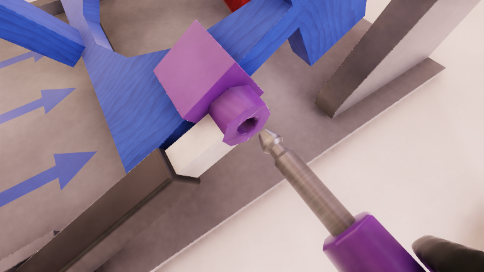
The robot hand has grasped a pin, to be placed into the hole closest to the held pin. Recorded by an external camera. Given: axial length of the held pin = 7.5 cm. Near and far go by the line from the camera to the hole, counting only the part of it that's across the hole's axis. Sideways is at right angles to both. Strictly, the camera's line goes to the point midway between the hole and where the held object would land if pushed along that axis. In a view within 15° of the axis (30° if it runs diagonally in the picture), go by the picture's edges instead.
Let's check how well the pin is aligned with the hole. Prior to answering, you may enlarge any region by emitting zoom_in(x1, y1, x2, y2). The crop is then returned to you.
zoom_in(200, 60, 360, 220)
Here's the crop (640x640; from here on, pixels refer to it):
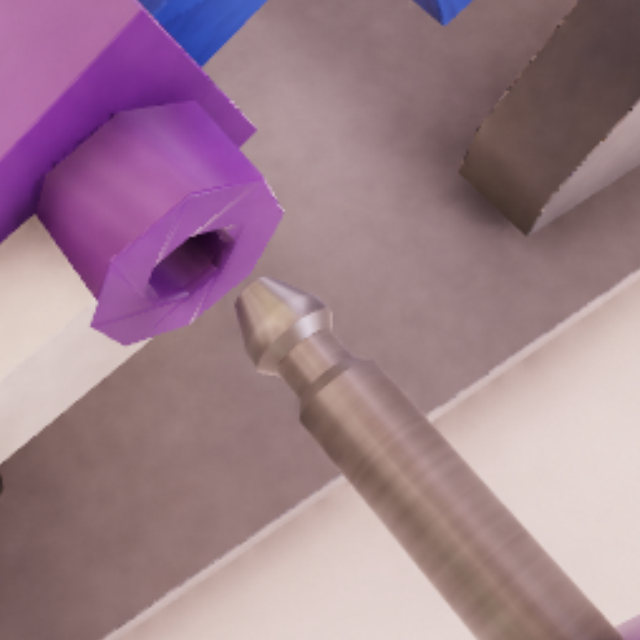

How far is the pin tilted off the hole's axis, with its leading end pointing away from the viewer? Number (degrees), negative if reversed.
2

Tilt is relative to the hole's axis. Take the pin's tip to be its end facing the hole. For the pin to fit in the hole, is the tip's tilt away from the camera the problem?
Yes

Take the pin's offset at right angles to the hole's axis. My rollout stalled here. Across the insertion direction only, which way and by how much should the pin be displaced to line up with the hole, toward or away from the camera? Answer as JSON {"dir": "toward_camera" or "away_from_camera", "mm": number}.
{"dir": "away_from_camera", "mm": 5}
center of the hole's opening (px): (188, 267)
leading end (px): (251, 290)
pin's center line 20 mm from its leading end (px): (405, 470)
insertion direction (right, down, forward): [-0.56, -0.72, 0.40]
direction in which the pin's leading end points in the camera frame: [-0.56, -0.71, 0.43]
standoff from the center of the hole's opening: 8 mm
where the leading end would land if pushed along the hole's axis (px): (198, 227)
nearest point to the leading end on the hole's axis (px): (238, 328)
